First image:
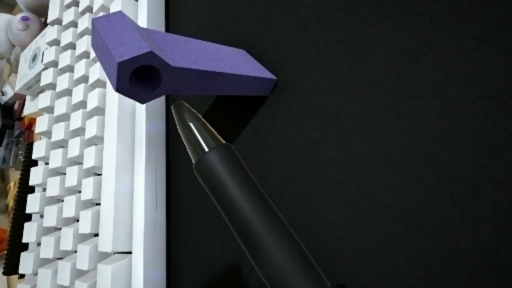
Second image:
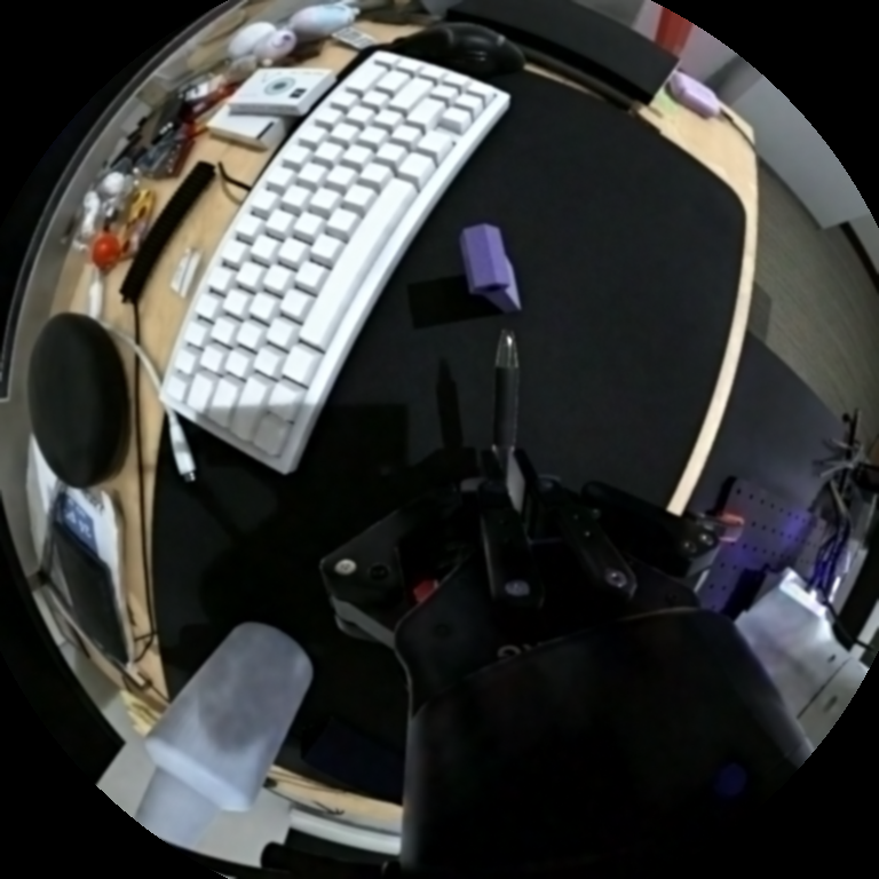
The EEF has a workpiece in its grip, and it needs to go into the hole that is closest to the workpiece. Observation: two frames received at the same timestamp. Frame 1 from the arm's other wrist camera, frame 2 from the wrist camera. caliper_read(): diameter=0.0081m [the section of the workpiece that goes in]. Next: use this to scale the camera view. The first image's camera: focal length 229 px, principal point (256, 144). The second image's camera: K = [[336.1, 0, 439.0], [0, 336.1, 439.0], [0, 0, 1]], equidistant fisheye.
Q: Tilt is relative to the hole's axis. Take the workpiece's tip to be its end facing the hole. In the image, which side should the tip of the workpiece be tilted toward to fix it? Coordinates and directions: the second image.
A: Left
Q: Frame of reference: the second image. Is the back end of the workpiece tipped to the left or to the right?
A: left
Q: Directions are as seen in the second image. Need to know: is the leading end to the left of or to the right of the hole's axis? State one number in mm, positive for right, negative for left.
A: 4
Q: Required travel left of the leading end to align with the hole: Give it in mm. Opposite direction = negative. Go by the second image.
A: 4
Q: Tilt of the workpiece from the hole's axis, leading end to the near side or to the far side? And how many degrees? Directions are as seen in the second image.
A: 11 deg to the near side
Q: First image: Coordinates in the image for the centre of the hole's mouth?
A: (146, 79)
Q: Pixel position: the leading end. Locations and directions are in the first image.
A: (177, 105)
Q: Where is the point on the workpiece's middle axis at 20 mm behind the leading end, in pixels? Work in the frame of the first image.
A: (218, 165)
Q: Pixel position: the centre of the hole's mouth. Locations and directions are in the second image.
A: (490, 289)
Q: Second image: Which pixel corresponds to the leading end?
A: (507, 329)
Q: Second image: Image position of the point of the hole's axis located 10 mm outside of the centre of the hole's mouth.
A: (494, 309)
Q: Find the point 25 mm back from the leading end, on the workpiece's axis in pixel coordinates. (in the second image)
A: (506, 383)
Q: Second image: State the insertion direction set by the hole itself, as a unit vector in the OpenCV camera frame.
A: [-0.16, -0.98, -0.14]
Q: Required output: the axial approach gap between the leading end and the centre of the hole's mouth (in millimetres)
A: 20
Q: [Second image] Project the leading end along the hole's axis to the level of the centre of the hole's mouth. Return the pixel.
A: (499, 287)
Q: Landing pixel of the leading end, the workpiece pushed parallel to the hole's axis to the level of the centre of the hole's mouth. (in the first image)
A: (150, 67)
